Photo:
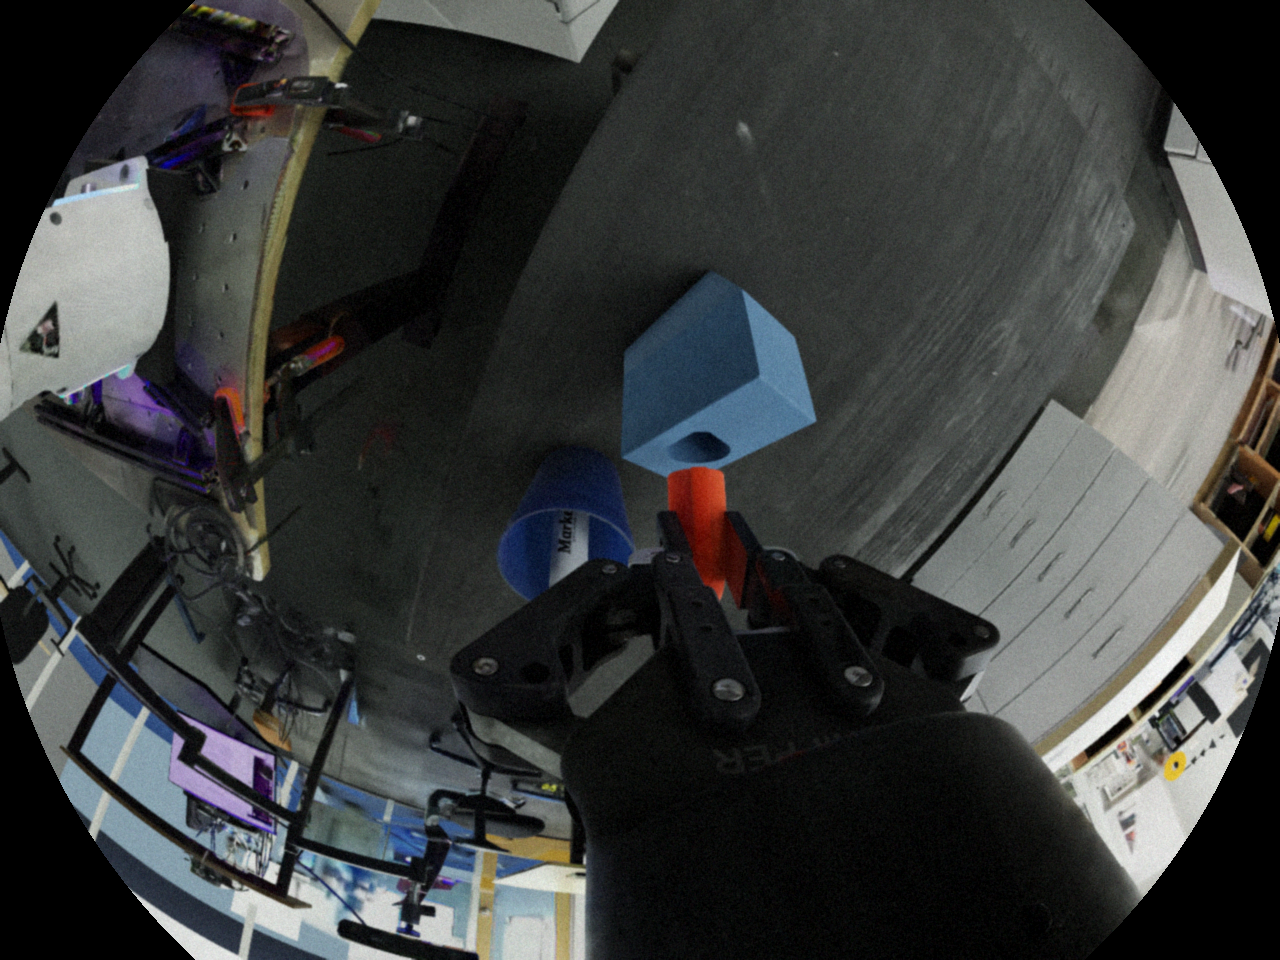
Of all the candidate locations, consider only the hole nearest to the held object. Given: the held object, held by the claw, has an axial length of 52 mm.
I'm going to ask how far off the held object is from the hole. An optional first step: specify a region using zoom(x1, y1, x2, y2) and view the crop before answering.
zoom(580, 330, 840, 590)
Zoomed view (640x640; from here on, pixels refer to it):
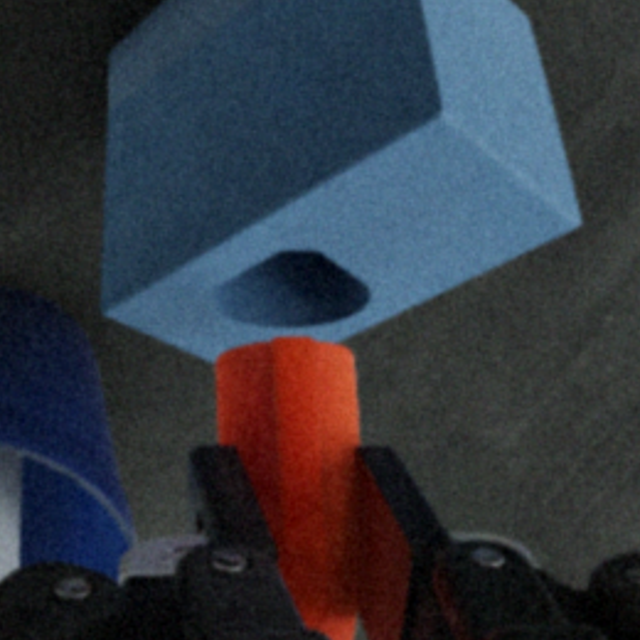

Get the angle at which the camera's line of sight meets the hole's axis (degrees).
59°

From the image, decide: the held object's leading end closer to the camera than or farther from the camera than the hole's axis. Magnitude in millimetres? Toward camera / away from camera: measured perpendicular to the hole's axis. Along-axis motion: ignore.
Closer, 4.0 mm

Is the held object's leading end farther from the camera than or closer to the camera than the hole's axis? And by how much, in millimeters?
Closer, 4.0 mm

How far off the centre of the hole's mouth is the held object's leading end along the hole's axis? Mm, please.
13.9 mm

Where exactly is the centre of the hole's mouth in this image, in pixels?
[291, 295]

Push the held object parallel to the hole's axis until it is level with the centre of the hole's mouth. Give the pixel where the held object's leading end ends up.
[280, 284]

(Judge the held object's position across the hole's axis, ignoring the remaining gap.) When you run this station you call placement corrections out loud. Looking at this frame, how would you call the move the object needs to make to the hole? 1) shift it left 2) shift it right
2

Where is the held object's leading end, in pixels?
[284, 356]

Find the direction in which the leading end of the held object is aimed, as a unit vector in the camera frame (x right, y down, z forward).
[-0.01, -0.93, 0.36]

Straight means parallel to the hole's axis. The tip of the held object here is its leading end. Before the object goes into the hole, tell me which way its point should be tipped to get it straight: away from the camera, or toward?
Away

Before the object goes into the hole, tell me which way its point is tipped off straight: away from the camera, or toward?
Toward

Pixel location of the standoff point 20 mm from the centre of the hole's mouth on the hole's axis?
[297, 400]

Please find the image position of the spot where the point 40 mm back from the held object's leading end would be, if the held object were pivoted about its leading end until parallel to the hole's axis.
[295, 594]

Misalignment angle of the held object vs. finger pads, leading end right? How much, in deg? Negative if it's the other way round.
0

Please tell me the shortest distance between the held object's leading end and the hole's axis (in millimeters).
4.3 mm
